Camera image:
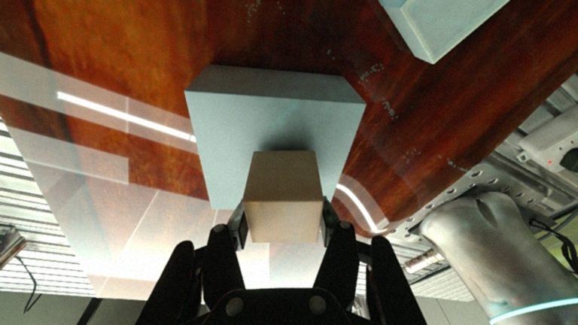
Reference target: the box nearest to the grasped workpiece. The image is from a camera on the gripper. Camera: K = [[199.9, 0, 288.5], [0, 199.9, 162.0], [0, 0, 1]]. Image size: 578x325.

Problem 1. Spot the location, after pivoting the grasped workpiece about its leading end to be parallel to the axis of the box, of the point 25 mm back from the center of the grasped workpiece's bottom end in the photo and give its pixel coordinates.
(286, 192)
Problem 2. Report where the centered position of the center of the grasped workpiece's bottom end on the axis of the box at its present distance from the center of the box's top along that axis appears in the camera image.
(275, 171)
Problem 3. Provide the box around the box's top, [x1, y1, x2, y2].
[182, 90, 367, 210]
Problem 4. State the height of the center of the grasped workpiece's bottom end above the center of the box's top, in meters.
0.0082
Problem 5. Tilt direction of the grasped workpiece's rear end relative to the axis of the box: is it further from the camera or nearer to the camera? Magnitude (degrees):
1° nearer
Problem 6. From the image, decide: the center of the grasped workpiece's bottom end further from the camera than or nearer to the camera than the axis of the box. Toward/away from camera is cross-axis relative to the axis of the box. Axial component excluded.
further
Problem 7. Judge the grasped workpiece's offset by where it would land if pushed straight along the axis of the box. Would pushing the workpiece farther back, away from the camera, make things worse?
Yes
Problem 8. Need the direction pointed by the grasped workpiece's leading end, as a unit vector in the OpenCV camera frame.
[0.00, -0.63, 0.78]
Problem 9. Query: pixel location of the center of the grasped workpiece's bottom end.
(284, 173)
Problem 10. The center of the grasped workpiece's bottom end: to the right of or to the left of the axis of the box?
right
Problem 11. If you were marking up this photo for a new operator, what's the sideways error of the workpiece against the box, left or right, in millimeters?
Right, 9.7 mm
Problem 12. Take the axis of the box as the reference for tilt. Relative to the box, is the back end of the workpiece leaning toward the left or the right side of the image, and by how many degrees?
Toward the left side, 4 degrees
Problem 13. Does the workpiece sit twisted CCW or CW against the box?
It sits twisted 6° CCW.
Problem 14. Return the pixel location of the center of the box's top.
(274, 166)
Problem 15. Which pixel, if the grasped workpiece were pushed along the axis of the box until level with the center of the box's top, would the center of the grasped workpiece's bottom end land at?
(284, 167)
